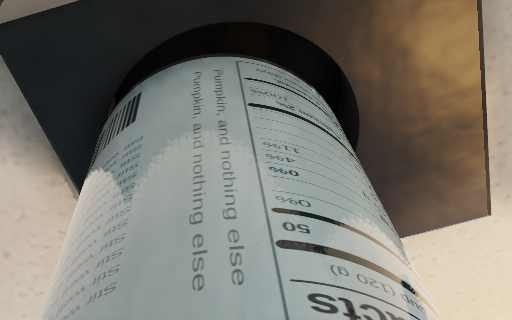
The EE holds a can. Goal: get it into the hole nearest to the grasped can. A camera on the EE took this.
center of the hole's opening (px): (235, 141)
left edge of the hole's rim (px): (109, 155)
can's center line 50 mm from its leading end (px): (232, 282)
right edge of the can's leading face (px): (347, 160)
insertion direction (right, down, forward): [-0.10, -0.57, 0.82]
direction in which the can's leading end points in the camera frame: [-0.09, -0.45, 0.89]
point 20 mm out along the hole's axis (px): (241, 181)
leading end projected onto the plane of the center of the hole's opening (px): (221, 161)
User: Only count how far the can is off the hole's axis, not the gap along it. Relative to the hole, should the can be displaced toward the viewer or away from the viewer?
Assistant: Toward the viewer
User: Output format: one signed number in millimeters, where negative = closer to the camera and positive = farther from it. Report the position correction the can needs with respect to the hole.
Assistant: -6.9
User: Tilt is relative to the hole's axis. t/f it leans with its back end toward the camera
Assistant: true
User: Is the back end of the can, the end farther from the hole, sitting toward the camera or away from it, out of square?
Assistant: Toward the camera
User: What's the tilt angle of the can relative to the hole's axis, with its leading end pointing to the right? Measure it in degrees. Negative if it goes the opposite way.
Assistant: 0
